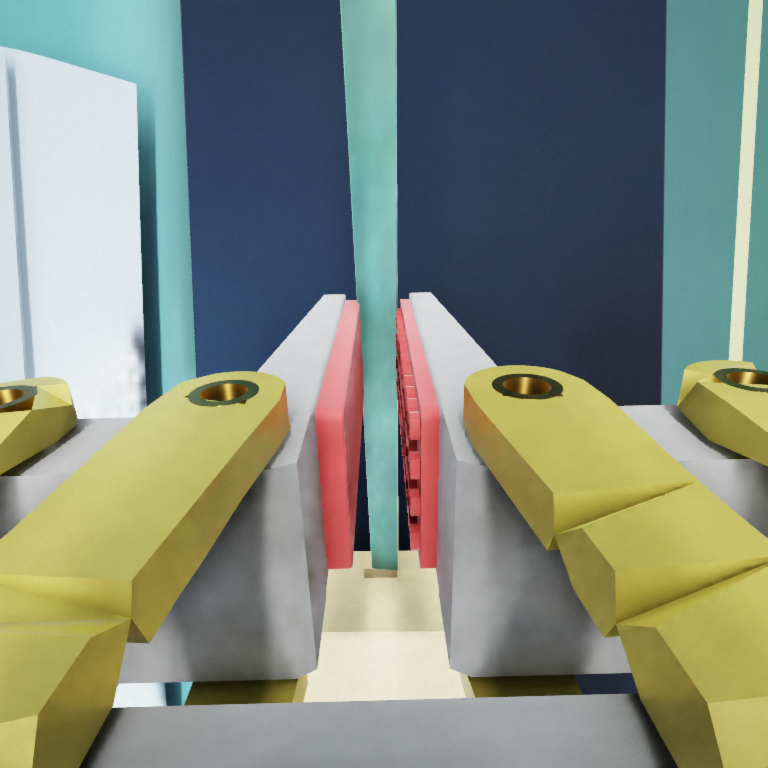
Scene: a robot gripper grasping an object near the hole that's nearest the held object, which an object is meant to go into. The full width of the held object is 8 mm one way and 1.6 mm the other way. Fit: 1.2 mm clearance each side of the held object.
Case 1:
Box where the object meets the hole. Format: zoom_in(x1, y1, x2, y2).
zoom_in(350, 490, 450, 590)
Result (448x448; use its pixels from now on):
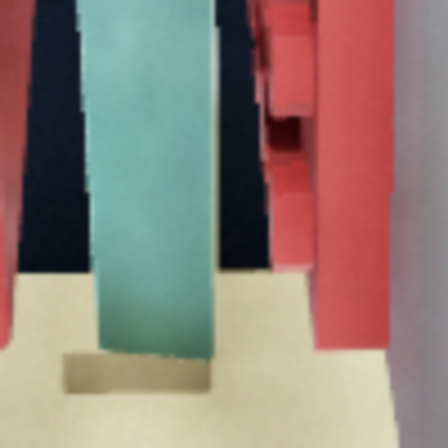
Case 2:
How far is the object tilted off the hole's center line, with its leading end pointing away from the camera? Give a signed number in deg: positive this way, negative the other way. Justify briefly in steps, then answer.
If it were straight, the object would be seen about 48° from end-on
It's seen about 34° from end-on
Its rear end leans 48 - 34 = 14° toward the camera, so its leading end points away from the camera
Final answer: 14
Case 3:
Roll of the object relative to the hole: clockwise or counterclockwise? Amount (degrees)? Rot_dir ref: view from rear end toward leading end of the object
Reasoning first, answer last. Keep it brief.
Across its leading end, its midline runs from (99, 341) to (215, 352)
Matched to the hole, that would run from (98, 347) to (215, 347)
So it's rolled about 6° clockwise
Final answer: Clockwise, 6°
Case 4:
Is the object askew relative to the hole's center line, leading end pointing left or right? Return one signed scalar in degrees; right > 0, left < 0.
0
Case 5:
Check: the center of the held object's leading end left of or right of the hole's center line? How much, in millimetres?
Right, 1.5 mm
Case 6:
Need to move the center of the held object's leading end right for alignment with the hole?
No
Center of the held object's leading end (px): (157, 347)
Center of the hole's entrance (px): (136, 372)
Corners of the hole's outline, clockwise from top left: (62, 352), (211, 351), (211, 392), (58, 394)
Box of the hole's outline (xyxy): [58, 351, 211, 394]
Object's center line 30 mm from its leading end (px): (148, 55)
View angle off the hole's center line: 48°
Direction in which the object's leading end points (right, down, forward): [0.02, 0.80, 0.60]
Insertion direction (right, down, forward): [0.03, 0.93, 0.37]
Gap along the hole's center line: 2.8 mm
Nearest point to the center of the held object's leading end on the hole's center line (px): (134, 340)
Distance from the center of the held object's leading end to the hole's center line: 1.7 mm
